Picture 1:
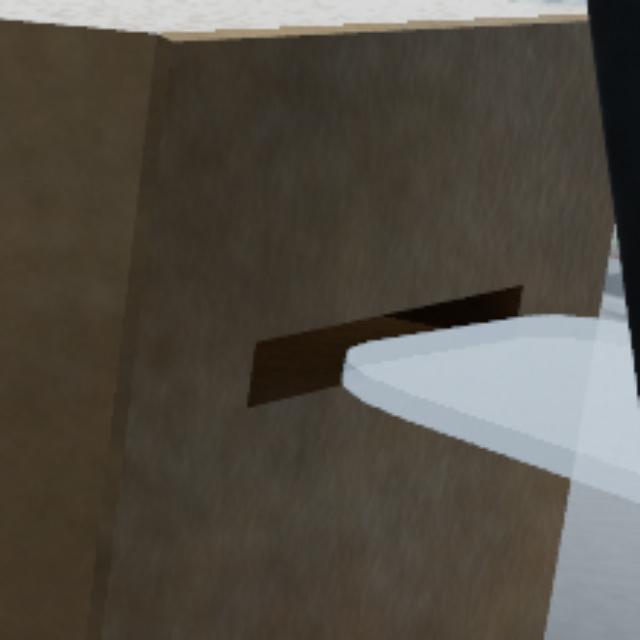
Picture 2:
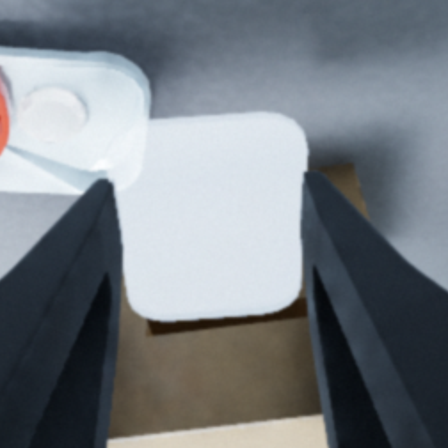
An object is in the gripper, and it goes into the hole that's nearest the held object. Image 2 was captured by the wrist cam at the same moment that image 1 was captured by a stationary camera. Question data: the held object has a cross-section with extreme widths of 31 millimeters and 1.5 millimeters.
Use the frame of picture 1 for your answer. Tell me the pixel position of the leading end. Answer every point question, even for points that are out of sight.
(445, 340)
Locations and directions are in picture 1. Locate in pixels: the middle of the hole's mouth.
(395, 342)
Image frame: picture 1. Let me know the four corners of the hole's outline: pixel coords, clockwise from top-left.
(255, 342), (523, 284), (514, 341), (246, 408)
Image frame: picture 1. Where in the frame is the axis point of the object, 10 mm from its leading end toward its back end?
(607, 391)
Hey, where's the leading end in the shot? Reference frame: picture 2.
(215, 314)
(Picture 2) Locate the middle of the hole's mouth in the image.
(234, 316)
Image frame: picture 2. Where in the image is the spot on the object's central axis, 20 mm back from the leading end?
(211, 241)
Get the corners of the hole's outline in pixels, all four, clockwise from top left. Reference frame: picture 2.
(146, 317), (321, 295), (325, 314), (145, 336)
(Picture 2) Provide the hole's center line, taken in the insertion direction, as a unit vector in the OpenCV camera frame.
[0.14, 0.75, 0.64]
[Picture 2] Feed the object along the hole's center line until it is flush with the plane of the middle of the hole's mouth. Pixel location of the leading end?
(216, 318)
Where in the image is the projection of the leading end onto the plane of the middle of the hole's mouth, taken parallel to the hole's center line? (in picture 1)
(421, 335)
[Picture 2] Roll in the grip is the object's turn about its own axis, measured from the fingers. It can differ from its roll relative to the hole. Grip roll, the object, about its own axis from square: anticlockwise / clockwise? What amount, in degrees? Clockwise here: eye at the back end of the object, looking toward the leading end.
anticlockwise, 3°
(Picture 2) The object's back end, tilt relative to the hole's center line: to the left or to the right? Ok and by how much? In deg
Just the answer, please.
right, 6°
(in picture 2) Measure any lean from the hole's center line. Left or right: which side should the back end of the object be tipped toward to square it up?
Left
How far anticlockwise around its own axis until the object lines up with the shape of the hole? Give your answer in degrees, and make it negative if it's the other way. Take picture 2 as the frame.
-1
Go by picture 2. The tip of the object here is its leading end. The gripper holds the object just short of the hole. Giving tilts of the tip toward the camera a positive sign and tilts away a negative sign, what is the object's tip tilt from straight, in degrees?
+5°
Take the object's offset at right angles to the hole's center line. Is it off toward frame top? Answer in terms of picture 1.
Yes
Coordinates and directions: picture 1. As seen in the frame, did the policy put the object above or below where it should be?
Above
